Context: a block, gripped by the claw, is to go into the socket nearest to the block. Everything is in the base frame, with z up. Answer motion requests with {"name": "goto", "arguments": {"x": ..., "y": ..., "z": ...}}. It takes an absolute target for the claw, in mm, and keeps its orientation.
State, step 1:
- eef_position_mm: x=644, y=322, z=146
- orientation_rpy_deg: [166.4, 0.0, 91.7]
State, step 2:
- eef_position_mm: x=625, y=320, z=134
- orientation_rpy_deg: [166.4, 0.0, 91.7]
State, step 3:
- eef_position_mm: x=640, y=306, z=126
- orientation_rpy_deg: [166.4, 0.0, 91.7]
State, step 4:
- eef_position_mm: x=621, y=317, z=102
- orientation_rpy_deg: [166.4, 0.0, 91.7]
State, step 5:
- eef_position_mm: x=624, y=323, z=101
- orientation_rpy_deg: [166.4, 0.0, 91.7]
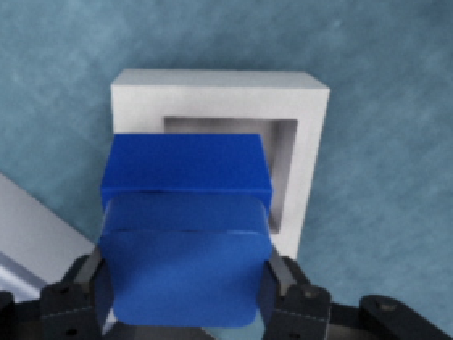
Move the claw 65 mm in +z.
{"name": "goto", "arguments": {"x": 624, "y": 323, "z": 166}}

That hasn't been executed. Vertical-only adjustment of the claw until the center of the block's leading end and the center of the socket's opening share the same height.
{"name": "goto", "arguments": {"x": 624, "y": 323, "z": 89}}

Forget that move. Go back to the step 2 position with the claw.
{"name": "goto", "arguments": {"x": 625, "y": 320, "z": 134}}
